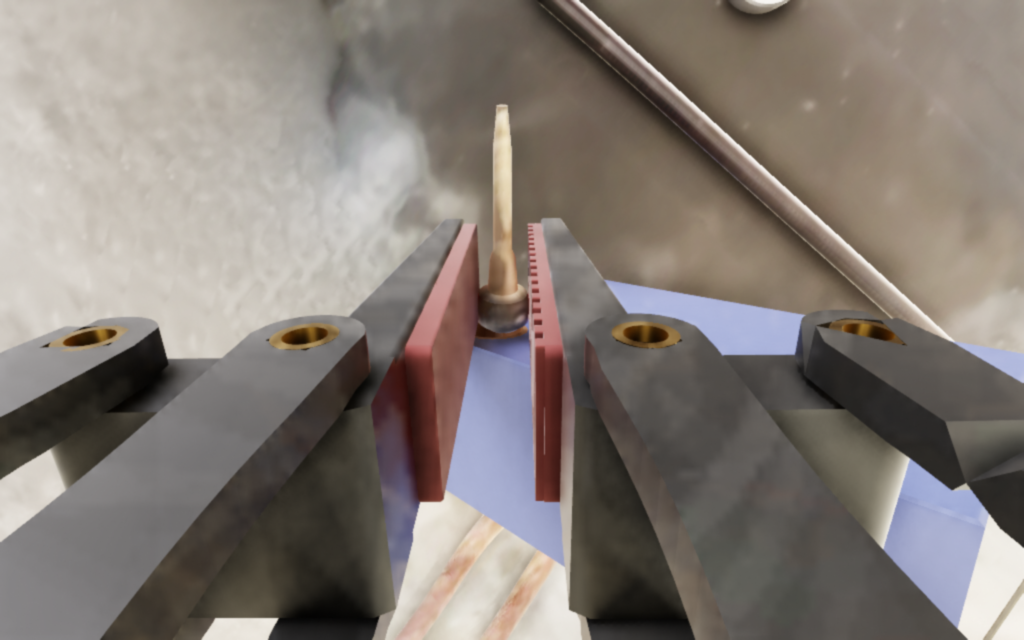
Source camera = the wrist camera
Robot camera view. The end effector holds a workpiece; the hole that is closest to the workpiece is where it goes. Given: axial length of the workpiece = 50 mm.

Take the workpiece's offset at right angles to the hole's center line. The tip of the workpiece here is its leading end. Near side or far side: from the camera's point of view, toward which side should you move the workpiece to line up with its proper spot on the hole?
Far side

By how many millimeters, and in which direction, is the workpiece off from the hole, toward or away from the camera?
5 mm toward the camera

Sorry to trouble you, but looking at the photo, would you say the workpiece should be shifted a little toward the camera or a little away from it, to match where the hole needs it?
away

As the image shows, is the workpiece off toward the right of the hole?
Yes

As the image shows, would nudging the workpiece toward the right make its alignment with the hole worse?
Yes

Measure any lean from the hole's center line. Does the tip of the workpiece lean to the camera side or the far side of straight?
It leans to the far side, by 17°.
